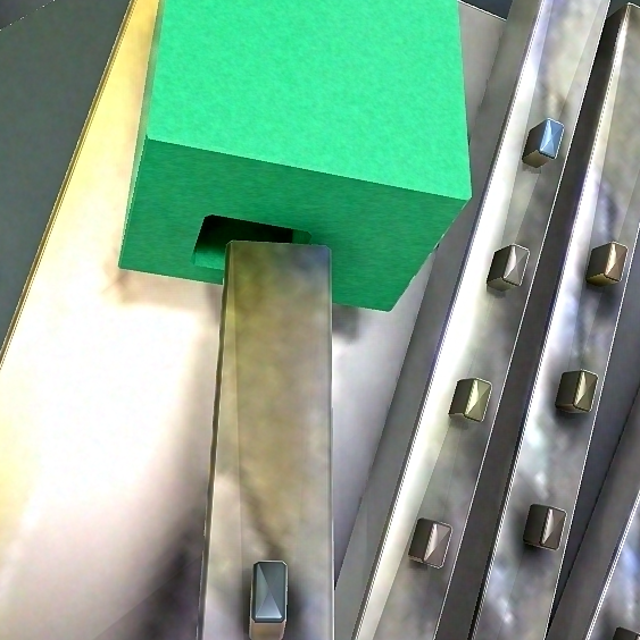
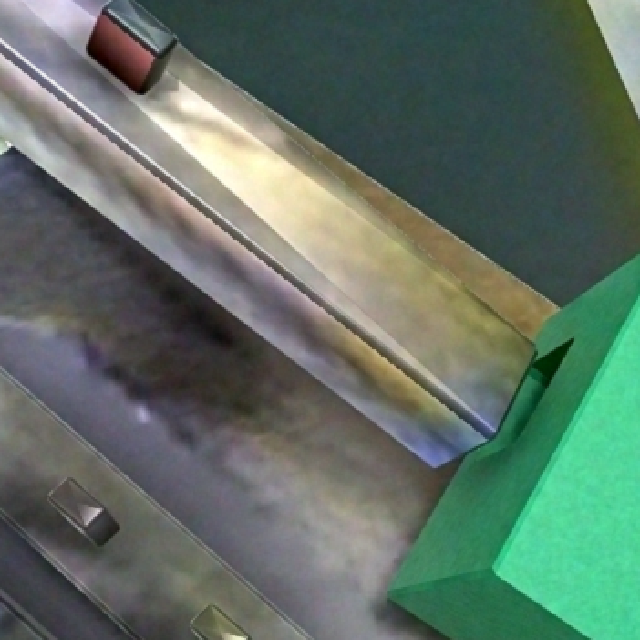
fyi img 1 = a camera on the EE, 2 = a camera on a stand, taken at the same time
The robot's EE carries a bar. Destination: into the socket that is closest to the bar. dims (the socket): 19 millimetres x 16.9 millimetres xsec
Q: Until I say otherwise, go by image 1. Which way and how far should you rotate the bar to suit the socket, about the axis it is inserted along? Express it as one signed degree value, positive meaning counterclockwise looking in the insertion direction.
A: -11°
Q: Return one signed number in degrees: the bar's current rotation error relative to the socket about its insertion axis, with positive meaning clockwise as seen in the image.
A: -11
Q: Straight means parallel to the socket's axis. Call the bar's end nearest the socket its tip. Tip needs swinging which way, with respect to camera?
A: Toward the camera.
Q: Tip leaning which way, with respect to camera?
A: Away from the camera.
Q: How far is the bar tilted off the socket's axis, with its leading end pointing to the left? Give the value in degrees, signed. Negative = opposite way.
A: 1
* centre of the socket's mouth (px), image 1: x=249, y=248
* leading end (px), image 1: x=276, y=267
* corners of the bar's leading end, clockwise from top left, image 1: x=226, y=236, x=331, y=242, x=323, y=296, x=225, y=291
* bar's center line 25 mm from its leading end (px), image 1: x=272, y=389
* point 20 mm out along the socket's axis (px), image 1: x=242, y=348
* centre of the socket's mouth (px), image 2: x=522, y=401
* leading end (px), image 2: x=490, y=410
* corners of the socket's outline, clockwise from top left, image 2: x=527, y=366, x=577, y=334, x=517, y=441, x=470, y=464
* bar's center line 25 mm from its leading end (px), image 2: x=352, y=299
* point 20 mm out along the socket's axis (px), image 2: x=411, y=320
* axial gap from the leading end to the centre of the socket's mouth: 4 mm
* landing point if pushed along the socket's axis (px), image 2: x=510, y=425
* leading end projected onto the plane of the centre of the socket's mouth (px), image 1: x=277, y=249
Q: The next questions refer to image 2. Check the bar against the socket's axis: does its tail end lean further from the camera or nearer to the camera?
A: nearer
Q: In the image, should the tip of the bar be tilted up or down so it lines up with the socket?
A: up
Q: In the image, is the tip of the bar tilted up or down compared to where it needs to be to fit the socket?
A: down
